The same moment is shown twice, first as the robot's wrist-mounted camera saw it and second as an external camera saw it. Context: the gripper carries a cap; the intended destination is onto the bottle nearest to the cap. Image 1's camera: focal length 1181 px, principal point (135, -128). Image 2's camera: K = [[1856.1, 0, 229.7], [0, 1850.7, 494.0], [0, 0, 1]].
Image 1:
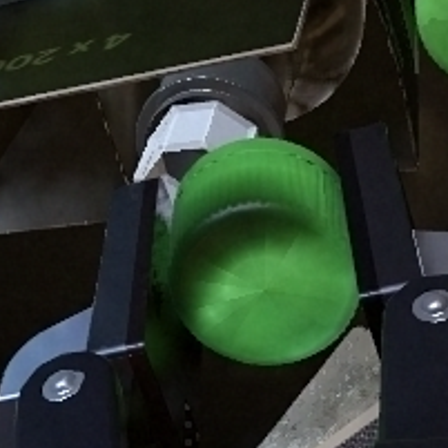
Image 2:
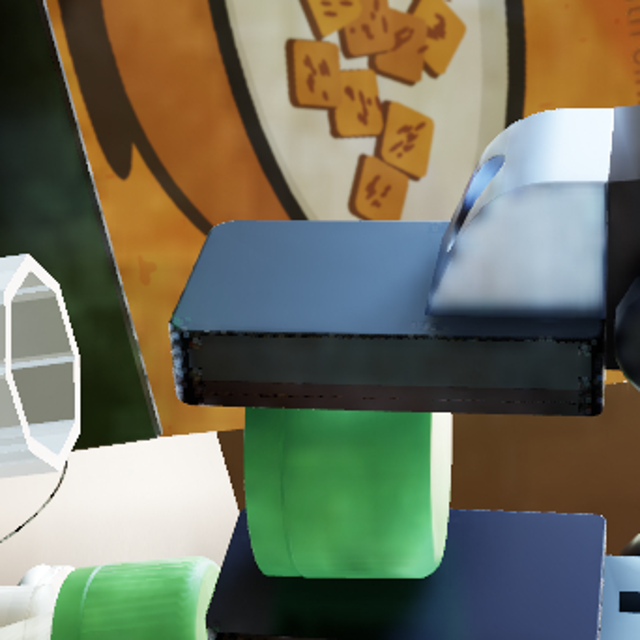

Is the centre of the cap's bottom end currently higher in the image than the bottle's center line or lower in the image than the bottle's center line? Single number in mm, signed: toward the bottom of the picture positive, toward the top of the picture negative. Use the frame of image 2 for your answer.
10.5
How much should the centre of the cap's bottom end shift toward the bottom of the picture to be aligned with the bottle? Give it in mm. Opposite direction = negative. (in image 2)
-10.5
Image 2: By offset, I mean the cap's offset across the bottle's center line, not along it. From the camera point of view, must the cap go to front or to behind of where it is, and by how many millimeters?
To front, 12.0 mm
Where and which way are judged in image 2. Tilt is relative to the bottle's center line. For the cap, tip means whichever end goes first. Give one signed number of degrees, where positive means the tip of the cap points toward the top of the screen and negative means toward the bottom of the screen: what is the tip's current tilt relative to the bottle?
7
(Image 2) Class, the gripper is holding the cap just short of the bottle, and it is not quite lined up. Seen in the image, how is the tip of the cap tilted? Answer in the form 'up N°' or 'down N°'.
up 7°
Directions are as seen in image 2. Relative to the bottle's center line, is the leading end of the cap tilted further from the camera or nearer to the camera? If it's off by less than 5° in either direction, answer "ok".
ok
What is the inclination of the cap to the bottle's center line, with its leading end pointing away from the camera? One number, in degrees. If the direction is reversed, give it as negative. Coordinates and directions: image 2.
-3
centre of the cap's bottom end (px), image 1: (262, 216)
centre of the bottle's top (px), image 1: (194, 194)
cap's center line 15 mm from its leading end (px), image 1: (264, 280)
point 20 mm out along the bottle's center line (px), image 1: (170, 270)
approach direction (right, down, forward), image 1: [0.22, -0.30, 0.93]
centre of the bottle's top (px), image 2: (44, 363)
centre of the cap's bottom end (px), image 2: (268, 444)
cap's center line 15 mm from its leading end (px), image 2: (421, 446)
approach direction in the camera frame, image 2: [-0.96, 0.11, 0.26]
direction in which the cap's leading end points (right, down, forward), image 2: [-0.98, -0.02, 0.20]
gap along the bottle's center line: 17.5 mm
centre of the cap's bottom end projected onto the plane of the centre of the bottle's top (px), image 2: (100, 464)
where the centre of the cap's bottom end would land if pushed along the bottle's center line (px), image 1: (275, 152)
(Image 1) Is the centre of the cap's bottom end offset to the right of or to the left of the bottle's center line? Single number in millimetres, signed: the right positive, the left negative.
10.7
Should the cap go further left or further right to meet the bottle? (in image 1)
left
